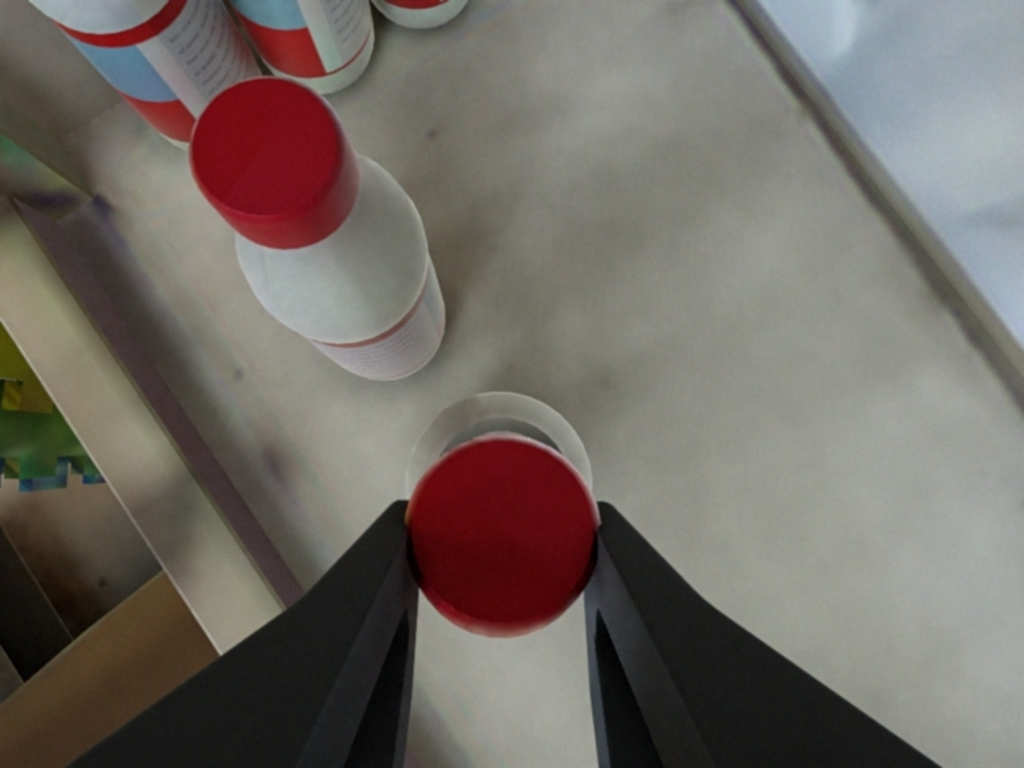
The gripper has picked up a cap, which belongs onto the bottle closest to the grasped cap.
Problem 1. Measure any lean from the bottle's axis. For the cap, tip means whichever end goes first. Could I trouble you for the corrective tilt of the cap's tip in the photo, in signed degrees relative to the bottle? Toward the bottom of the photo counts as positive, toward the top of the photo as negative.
-12°
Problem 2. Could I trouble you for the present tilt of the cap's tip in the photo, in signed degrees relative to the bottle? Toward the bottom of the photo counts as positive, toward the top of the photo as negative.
+12°
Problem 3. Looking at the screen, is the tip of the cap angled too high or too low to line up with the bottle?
Too low
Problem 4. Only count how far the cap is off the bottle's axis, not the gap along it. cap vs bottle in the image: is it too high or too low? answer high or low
low
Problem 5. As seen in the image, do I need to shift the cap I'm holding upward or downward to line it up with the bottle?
upward
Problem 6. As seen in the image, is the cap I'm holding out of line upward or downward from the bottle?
downward
